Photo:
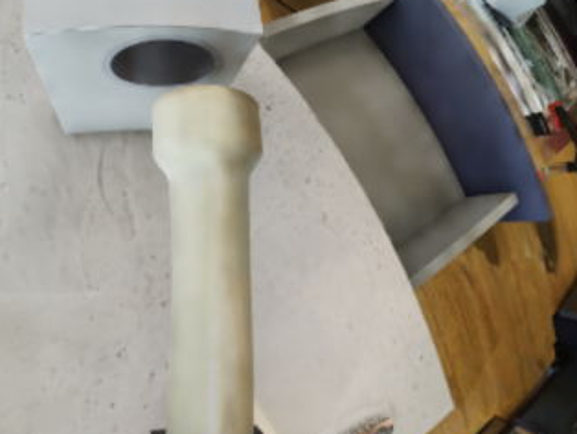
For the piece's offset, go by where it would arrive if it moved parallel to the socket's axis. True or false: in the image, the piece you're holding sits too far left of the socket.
False
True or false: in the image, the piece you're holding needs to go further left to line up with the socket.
True
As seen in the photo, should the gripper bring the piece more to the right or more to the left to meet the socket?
It should bring it more to the left.
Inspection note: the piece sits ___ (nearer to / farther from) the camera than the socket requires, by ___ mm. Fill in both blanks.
Nearer to, 2.7 mm
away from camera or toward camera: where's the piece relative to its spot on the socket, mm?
toward camera, 2.7 mm
